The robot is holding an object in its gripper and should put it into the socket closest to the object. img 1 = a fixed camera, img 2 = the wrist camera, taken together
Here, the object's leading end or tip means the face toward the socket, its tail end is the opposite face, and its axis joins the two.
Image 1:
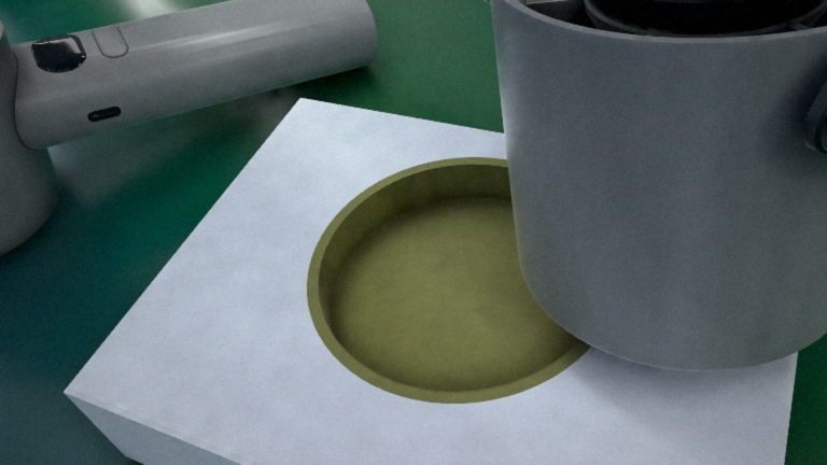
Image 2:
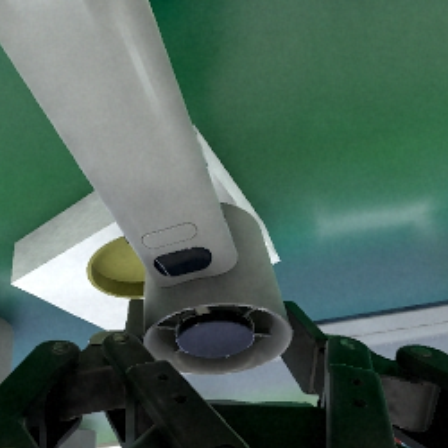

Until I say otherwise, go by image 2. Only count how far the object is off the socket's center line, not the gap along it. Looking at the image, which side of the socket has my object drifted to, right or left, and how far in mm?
Right, 32.6 mm
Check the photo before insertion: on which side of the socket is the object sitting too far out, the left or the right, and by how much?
The right, 32.6 mm
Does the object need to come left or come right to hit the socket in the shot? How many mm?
Left, 32.6 mm
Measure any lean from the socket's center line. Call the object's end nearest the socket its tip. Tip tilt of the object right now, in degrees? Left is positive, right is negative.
-7°
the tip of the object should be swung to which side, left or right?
left
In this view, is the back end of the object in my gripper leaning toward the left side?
Yes
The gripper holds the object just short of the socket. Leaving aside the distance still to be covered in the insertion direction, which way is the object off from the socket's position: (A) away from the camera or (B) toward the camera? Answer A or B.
B
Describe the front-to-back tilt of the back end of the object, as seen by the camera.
Leaning toward the camera
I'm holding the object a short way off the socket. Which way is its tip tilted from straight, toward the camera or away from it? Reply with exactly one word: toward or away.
away
